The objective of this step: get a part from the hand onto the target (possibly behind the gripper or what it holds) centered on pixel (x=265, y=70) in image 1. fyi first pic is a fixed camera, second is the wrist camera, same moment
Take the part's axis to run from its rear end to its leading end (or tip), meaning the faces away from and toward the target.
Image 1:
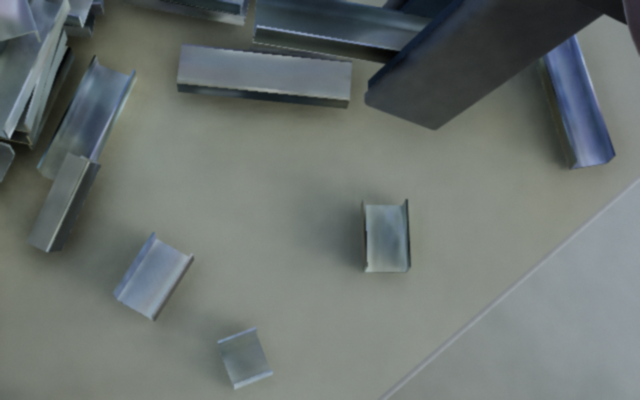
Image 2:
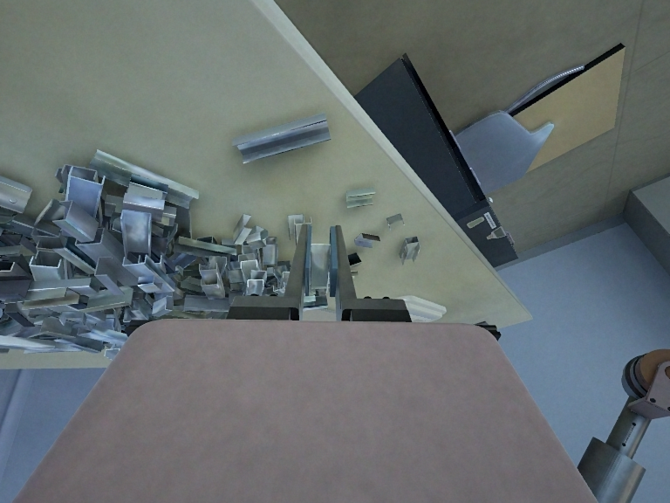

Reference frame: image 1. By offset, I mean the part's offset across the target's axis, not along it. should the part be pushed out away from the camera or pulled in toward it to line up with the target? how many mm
pushed out away from the camera, 5.4 mm
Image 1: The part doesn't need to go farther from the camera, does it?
Yes, it does.
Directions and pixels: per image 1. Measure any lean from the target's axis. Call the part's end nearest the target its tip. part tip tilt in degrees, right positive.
-6
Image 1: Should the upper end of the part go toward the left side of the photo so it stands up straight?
Yes
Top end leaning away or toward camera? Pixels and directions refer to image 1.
away
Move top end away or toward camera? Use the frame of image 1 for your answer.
toward
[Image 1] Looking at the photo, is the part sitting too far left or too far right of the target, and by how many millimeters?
Too far right, 22.0 mm
